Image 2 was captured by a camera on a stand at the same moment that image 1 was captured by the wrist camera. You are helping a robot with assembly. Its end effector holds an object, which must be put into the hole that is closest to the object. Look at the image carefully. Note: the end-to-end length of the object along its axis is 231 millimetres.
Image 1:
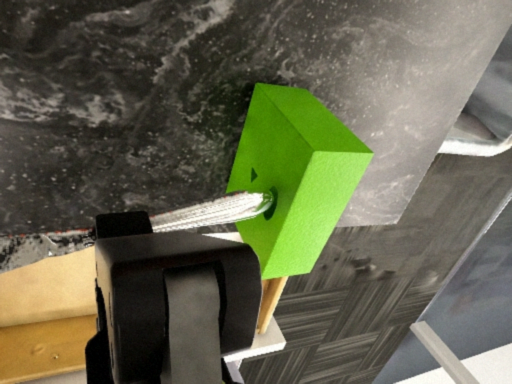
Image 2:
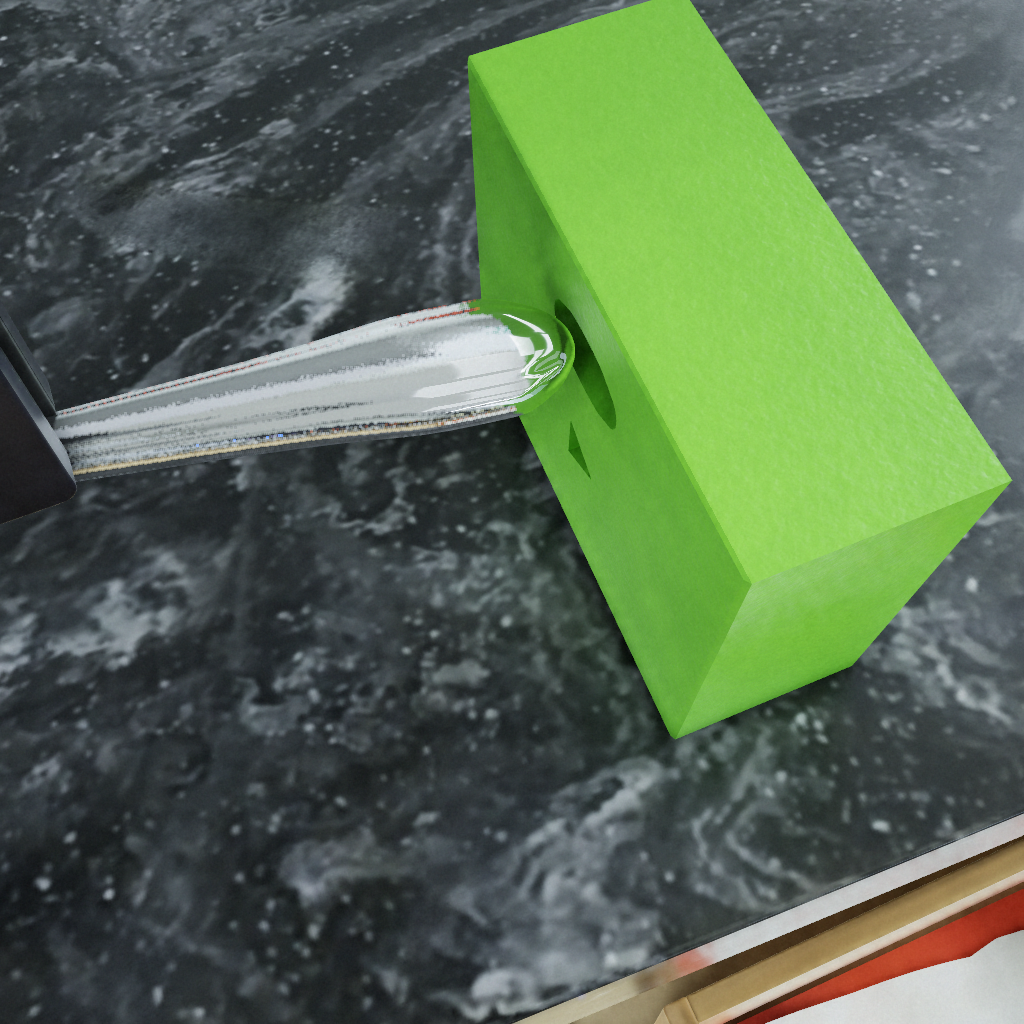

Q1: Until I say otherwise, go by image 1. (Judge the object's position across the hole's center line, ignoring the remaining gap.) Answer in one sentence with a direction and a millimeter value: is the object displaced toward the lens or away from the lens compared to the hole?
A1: It is displaced 3 mm toward the lens.

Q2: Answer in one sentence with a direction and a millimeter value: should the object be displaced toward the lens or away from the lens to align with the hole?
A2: It should be displaced 3 mm away from the lens.

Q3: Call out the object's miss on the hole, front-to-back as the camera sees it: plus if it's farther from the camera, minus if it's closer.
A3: -3 mm

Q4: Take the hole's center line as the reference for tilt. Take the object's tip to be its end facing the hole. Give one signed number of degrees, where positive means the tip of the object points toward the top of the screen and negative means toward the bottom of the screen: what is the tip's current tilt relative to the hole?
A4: 7

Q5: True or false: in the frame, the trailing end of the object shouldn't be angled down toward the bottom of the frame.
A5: True

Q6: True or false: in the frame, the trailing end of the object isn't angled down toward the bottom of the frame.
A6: False

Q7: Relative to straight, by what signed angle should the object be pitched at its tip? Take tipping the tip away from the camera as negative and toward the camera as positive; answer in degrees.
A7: +8°

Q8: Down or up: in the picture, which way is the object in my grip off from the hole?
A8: up

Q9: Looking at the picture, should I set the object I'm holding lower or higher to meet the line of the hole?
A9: lower
